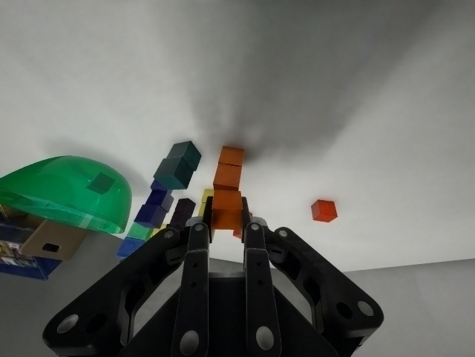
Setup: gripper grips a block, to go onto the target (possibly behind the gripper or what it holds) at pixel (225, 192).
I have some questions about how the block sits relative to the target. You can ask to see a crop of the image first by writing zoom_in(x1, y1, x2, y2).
zoom_in(190, 150, 290, 250)
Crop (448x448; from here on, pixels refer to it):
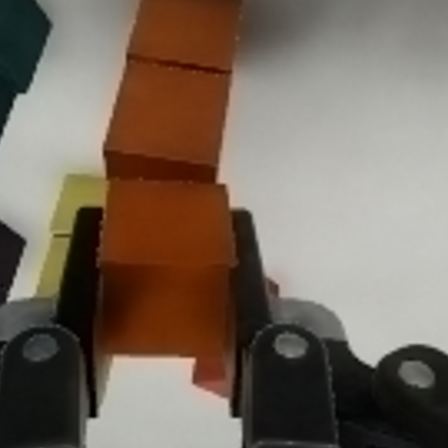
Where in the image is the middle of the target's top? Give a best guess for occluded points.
(159, 187)
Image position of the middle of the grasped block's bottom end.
(165, 225)
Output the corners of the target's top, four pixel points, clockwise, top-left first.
(100, 148), (218, 166), (212, 221), (108, 206)
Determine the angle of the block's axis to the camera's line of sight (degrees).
40 degrees
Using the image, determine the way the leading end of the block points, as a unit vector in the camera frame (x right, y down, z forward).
[-0.05, -0.53, 0.85]
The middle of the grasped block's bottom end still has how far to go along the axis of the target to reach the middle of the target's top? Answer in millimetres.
9.4 mm
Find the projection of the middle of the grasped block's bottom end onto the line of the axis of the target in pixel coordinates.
(152, 224)
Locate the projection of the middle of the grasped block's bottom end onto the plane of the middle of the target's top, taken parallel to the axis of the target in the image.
(172, 189)
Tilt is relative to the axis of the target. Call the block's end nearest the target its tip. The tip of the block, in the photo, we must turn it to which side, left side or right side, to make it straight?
right
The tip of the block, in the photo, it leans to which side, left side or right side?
left
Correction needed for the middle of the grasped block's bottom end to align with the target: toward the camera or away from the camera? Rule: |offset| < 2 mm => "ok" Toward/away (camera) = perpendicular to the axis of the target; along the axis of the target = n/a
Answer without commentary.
ok
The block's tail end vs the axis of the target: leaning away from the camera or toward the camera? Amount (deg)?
toward, 24 degrees
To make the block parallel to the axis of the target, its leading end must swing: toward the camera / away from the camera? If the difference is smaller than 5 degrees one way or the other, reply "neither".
toward
